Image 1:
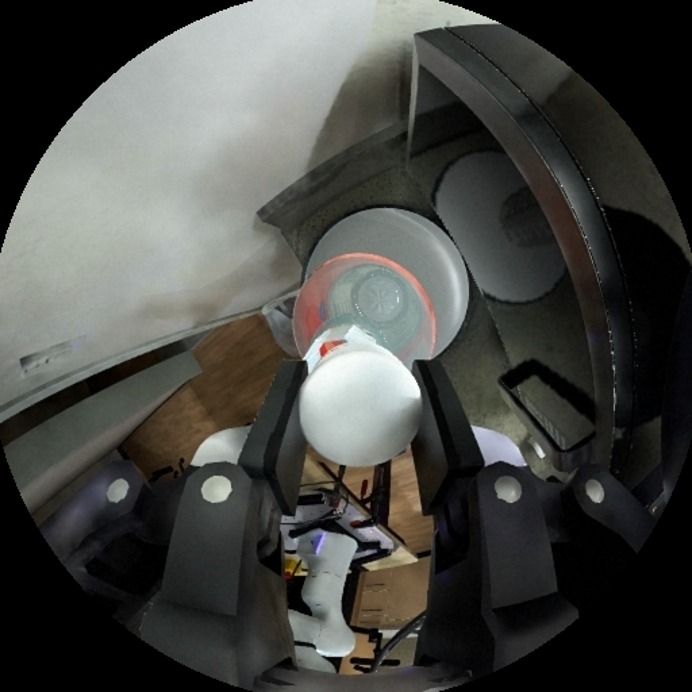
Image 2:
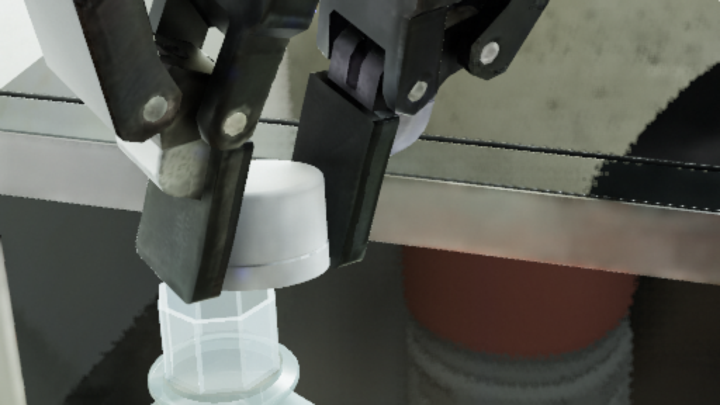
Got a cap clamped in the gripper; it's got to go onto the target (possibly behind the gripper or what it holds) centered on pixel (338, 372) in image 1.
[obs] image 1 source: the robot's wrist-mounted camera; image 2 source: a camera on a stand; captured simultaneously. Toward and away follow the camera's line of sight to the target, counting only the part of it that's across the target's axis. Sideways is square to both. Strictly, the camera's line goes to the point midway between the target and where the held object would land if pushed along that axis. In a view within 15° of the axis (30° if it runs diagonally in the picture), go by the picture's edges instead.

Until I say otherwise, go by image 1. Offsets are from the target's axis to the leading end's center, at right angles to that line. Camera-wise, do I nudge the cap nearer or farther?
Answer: nearer
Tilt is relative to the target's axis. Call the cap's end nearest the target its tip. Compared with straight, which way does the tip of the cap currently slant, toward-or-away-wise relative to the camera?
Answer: Away from the camera
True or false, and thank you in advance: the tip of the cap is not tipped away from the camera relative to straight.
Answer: False
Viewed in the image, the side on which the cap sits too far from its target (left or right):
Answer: Right
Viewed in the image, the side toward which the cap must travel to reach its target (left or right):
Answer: Left
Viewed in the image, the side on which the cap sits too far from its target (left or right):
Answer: Right
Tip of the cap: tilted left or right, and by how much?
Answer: Left by 3°
